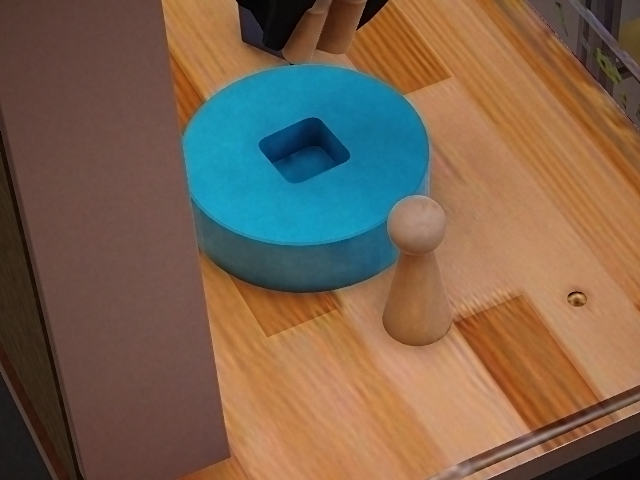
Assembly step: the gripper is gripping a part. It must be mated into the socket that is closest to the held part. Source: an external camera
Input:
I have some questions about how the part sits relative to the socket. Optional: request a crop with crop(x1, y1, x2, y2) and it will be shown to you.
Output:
crop(190, 0, 450, 260)
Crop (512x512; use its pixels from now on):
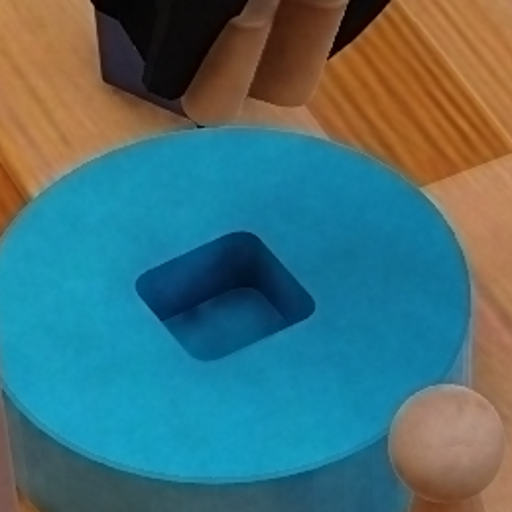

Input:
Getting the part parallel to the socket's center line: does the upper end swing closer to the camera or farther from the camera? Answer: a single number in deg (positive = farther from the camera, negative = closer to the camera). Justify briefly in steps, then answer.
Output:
Lower end at (221, 66)
10 mm back along its center line: (235, 25)
If it were straight, that would be at (219, 24)
The difference has a component of 0.6 px closer to the camera
At about 3.89 px/mm, that's 0.6 / 3.89 = 0.2 mm
Its upper end leans asin(0.2 / 10) = 1° that way, so its lower end points farther from the camera
=> 1

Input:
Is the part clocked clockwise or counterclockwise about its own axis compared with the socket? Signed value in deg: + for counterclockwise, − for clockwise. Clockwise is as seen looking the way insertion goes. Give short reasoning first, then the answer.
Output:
Across its lower end, its midline runs from (182, 16) to (261, 117)
Matched to the socket, that would run from (184, 16) to (259, 118)
So it's rolled about 2° counterclockwise
=> 2

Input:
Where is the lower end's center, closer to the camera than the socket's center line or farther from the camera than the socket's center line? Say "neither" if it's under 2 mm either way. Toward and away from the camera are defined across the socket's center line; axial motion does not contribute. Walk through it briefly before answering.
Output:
Lower end at (221, 66), socket at (224, 295)
Gap along the axis ≈ 52.6 mm
Pushed straight in, it lands at (234, 275)
Its miss has a component of 19.1 px farther from the camera
Scale that way ≈ 3.88 px/mm
Offset = 19.1 / 3.88 = 4.9 mm
=> Farther

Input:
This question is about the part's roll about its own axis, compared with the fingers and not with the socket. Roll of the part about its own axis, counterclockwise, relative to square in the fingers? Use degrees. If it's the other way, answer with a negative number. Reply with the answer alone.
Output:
1

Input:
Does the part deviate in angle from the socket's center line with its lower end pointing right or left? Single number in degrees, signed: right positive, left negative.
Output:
-17

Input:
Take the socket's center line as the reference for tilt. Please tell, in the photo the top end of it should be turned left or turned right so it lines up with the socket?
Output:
left

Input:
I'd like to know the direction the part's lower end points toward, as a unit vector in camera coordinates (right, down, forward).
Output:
[-0.25, 0.64, 0.73]
